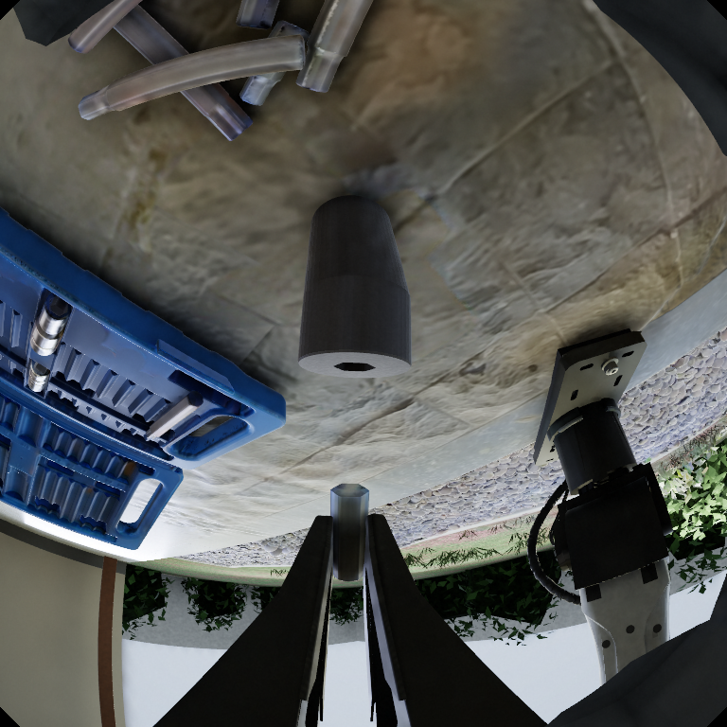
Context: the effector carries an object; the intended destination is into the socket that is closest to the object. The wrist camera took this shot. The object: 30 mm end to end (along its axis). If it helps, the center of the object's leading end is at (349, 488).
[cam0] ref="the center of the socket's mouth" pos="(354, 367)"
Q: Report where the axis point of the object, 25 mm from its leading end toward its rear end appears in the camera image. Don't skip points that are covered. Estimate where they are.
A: (348, 561)

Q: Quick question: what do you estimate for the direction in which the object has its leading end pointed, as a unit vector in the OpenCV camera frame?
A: [0.03, -1.00, 0.00]

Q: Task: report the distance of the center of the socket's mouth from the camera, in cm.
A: 9.9 cm

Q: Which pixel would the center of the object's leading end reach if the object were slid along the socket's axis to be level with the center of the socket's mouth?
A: (353, 368)

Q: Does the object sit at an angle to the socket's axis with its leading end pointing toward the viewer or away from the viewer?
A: toward

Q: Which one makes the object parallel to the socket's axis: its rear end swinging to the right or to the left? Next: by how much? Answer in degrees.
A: left, 0.4°

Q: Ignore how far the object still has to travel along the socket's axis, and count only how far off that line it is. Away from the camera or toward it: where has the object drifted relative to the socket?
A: Away from it

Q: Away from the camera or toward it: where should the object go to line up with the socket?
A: Toward it
